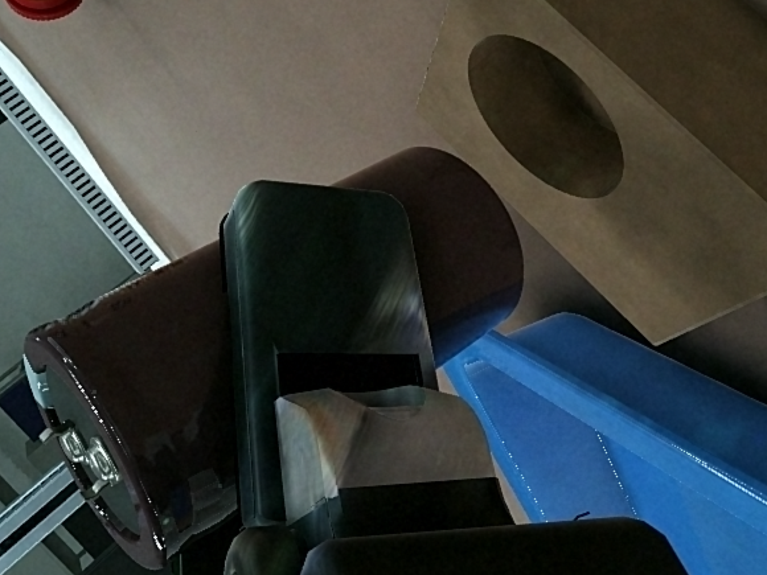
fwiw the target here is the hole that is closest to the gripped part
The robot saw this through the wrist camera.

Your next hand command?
Swing the gripped part's back end 9.3° toward the bottom of the picture and 18.1° away from the viewer, pivoting on its leading end. Move the gripped part 0.004 m toward the top of the picture and 0.002 m away from the viewer. Then push it straight in.
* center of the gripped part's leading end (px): (450, 236)
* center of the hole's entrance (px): (540, 120)
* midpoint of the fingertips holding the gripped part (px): (287, 264)
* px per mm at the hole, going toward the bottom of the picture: 6.0
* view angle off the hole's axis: 59.9°
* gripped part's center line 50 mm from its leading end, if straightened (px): (192, 470)
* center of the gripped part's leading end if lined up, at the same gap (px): (429, 218)
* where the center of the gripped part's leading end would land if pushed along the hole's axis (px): (561, 134)
